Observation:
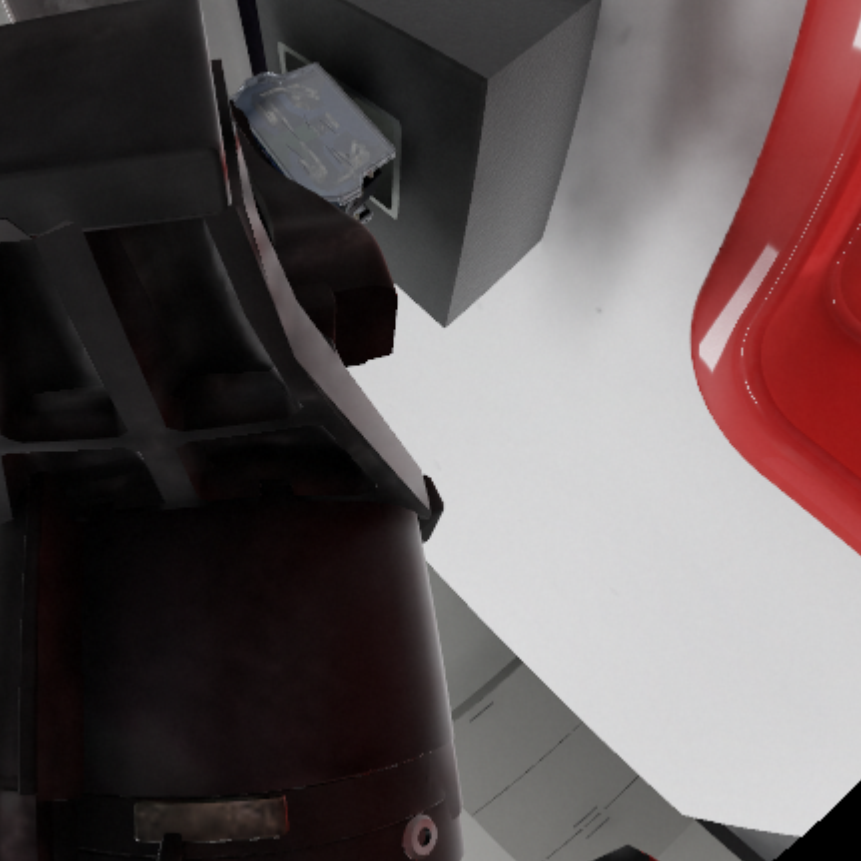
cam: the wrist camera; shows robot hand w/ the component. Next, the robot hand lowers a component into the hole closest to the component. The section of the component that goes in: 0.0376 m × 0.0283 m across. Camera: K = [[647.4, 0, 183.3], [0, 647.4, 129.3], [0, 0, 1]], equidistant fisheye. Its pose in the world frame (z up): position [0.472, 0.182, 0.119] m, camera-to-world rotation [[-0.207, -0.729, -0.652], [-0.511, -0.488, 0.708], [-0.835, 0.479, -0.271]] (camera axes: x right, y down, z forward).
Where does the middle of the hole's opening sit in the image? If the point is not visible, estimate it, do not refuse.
[337, 129]
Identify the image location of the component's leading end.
[346, 142]
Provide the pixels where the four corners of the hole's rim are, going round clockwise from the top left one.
[283, 48], [394, 123], [391, 212], [294, 134]
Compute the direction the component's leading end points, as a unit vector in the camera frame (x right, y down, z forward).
[0.88, -0.39, 0.26]
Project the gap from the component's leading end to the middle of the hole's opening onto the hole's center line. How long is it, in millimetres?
3.9 mm
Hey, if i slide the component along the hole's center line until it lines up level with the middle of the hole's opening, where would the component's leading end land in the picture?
[358, 134]
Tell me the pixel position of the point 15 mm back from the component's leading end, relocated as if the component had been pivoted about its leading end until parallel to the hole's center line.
[297, 174]
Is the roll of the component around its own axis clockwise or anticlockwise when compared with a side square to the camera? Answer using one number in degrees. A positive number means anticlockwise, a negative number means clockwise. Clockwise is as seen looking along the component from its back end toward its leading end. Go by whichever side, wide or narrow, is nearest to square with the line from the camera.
28
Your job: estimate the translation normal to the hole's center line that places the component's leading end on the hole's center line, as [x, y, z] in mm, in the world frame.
[-3.6, 7.7, 0.0]
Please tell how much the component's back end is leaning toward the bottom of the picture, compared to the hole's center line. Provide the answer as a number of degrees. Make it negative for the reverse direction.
-6
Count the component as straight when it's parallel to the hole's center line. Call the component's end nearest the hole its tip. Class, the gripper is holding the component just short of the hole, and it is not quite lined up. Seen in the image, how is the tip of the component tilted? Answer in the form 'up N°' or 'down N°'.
down 6°
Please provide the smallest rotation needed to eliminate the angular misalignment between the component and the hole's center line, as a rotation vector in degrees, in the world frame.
[4, -4, 0]
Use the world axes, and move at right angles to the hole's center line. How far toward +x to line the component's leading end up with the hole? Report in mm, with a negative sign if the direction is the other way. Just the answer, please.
-3.6
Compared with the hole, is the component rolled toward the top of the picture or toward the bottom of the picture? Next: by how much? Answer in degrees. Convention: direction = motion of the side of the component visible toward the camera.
down, 13 deg
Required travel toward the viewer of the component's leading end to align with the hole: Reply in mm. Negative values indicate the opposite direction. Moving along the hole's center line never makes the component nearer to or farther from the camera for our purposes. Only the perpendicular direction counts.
-7.6
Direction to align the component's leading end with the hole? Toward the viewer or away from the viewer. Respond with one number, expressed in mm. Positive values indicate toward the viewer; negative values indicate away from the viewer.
-7.6
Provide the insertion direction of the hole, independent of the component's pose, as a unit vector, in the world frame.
[0.00, 0.00, -1.00]
